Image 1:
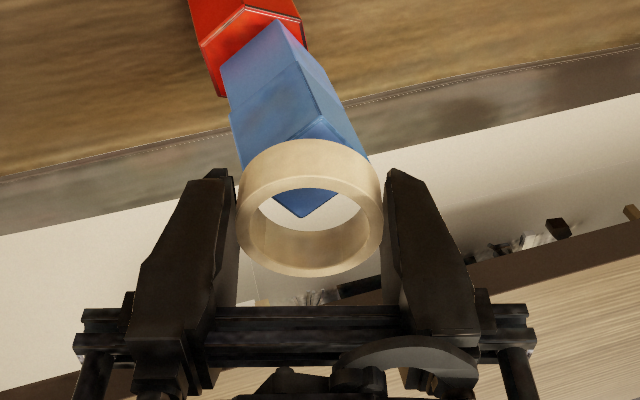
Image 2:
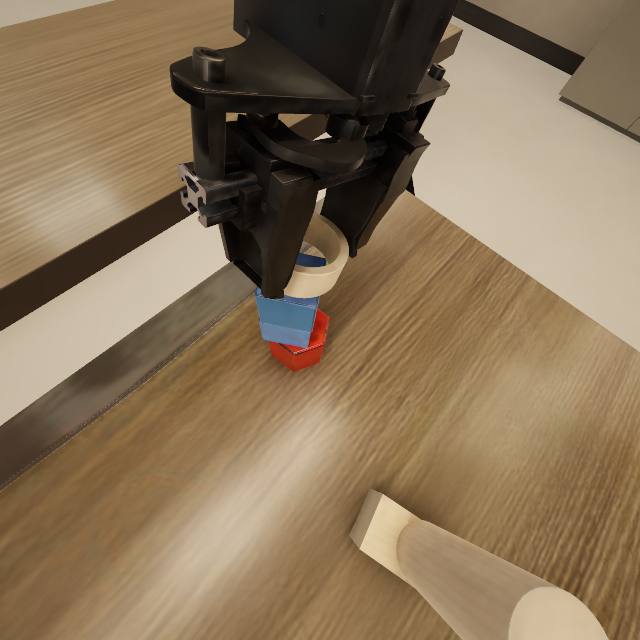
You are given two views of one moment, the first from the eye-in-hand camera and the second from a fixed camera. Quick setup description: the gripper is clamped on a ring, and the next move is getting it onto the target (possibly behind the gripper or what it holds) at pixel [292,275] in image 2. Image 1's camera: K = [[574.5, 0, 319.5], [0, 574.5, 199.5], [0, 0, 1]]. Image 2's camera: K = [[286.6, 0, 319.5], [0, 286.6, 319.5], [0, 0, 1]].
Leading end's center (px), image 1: (309, 192)
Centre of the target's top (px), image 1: (310, 173)
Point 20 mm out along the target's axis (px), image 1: (329, 221)
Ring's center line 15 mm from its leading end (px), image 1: (309, 231)
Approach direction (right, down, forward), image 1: [-0.26, -0.69, 0.67]
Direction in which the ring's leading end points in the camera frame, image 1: [-0.01, -0.70, 0.71]
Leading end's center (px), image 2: (295, 263)
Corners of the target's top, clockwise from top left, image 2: (269, 245), (327, 257), (316, 308), (252, 295)
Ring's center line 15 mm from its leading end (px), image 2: (303, 238)
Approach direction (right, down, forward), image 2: [-0.10, 0.42, 0.90]
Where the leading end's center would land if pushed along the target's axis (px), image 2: (295, 272)
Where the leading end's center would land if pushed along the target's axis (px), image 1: (303, 175)

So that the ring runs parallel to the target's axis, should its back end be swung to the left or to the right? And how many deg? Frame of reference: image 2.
Left, 11°

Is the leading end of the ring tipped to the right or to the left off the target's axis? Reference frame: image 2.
Left

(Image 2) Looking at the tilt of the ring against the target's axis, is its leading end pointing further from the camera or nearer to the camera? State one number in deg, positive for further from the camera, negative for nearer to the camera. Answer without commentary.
-9

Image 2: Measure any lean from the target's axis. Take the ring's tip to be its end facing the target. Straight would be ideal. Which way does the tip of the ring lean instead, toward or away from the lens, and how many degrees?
Toward the lens, 9°

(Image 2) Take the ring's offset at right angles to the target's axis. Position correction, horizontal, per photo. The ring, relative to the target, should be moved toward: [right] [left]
Left

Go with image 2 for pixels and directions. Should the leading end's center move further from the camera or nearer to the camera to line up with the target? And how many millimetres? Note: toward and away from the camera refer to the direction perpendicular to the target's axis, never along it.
Nearer, 1.8 mm

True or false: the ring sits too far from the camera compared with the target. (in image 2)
True
